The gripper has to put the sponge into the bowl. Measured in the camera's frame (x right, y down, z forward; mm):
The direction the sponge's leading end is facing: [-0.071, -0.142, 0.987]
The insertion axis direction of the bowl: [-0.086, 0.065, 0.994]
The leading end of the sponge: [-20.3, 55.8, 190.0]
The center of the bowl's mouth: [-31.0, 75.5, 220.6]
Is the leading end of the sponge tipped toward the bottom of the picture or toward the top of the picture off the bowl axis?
Up
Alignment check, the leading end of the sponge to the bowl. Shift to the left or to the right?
Left
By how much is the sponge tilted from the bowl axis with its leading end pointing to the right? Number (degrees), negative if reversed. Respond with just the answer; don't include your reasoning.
+1
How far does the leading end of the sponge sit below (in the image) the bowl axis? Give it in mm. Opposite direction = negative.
-18
